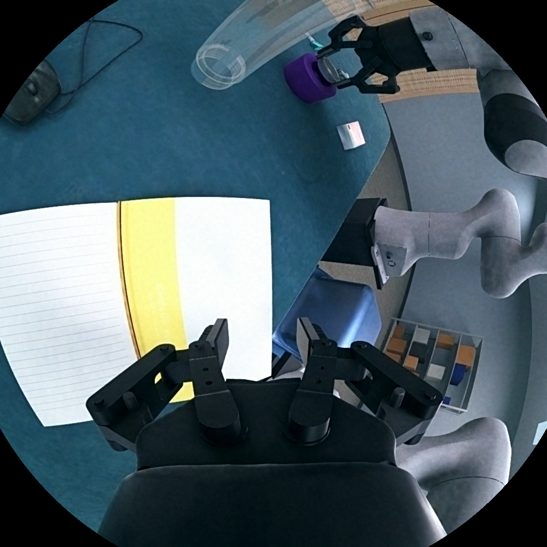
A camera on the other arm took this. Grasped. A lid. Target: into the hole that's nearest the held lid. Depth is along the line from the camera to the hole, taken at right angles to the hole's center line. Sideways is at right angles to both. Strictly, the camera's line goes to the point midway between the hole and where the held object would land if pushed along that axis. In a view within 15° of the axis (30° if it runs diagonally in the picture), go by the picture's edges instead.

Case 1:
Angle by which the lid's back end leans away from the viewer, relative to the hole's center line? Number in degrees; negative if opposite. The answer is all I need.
7
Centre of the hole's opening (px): (321, 73)
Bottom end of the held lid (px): (324, 72)
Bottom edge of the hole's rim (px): (329, 86)
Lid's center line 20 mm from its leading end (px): (334, 68)
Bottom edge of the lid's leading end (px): (330, 82)
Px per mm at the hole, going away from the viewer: 0.2
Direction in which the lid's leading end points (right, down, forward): [-0.75, -0.03, 0.66]
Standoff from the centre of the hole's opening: 5.3 mm
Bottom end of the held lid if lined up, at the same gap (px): (324, 72)
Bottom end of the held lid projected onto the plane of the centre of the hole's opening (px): (321, 73)
